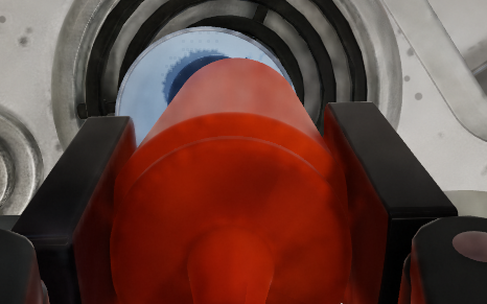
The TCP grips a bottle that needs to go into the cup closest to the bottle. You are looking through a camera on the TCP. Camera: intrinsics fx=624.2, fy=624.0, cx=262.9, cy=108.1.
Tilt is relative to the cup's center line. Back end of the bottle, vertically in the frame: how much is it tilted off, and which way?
4.2°, down

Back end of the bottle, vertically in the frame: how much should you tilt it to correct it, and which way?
4.2°, up
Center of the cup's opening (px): [207, 119]
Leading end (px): [237, 121]
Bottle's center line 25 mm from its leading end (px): [236, 143]
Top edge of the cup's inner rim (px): [207, 30]
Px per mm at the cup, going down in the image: 3.8
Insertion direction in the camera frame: [-0.03, -0.10, 0.99]
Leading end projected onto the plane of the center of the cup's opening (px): [237, 120]
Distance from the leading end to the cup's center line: 7.7 mm
